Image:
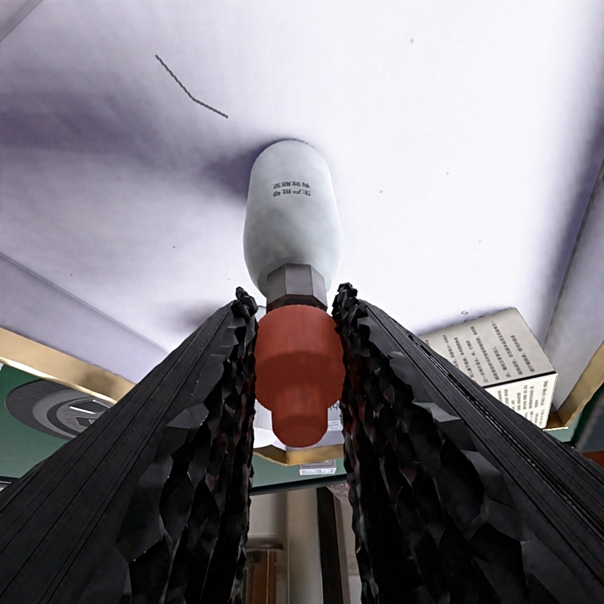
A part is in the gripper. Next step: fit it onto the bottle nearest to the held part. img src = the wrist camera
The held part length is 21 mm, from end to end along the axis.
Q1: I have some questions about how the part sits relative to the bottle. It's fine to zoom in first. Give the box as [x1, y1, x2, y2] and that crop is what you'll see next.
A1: [180, 190, 460, 470]
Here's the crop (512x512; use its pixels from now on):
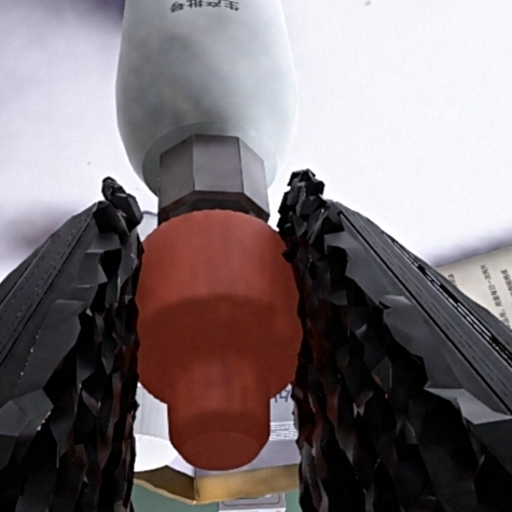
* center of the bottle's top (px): (212, 227)
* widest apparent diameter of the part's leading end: 166 px
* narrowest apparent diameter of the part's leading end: 118 px
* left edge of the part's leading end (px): (130, 276)
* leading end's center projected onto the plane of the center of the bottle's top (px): (212, 228)
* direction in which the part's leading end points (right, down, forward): [-0.04, -0.62, 0.79]

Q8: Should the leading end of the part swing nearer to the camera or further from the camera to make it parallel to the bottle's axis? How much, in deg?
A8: 12 deg nearer

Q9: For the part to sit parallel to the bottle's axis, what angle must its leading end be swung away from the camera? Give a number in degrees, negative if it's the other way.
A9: -12
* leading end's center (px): (213, 273)
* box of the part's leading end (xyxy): [130, 208, 295, 326]
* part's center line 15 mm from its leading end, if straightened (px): (217, 404)
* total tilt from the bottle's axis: 12 deg
